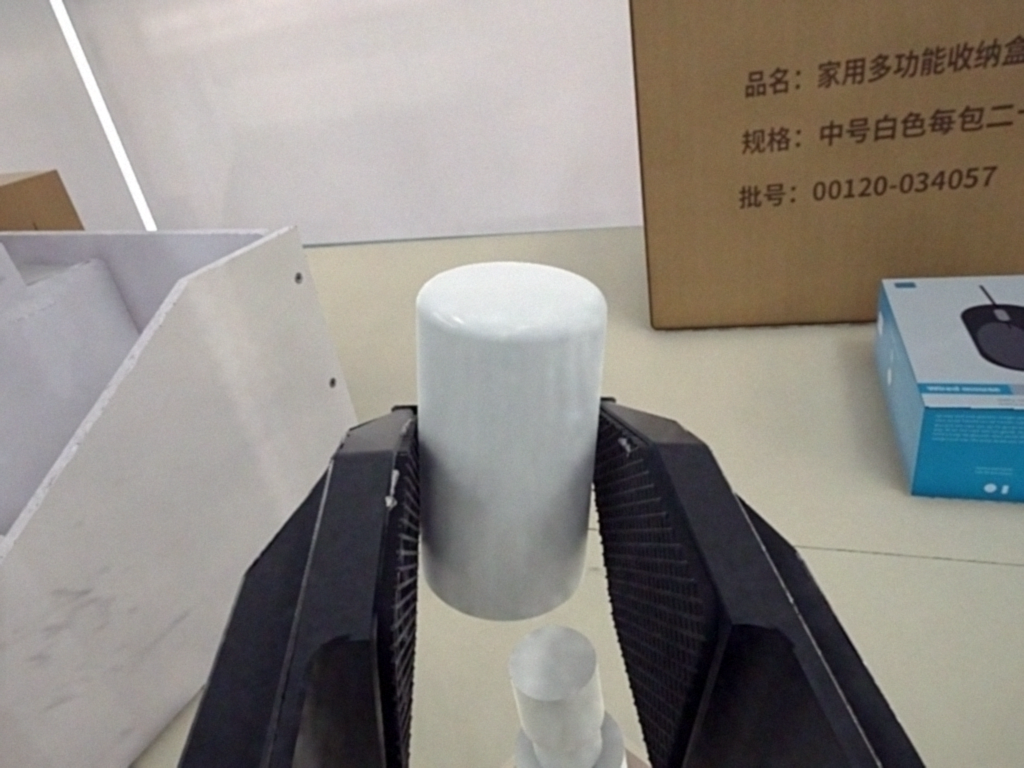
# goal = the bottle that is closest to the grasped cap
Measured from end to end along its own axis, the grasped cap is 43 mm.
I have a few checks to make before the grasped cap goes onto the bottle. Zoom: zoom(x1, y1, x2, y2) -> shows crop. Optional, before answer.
zoom(200, 198, 770, 768)
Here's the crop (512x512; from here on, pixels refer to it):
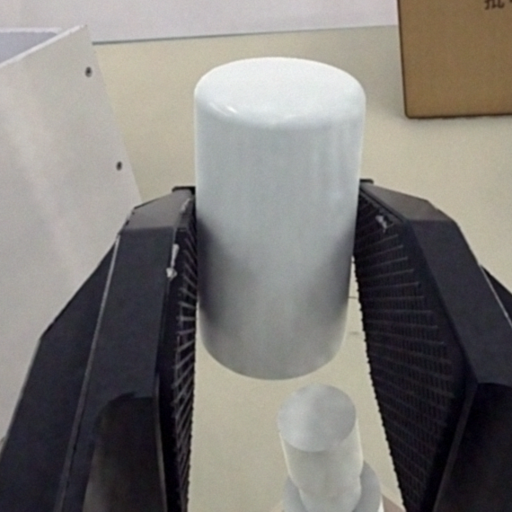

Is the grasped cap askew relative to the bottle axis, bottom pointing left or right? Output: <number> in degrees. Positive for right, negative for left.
-11

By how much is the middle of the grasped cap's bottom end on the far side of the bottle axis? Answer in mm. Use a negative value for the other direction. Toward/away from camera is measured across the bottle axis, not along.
0.9
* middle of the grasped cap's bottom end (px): (272, 326)
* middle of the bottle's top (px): (315, 412)
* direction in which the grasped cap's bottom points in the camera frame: [-0.03, 0.89, 0.46]
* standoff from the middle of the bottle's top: 21.6 mm
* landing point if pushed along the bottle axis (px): (291, 414)
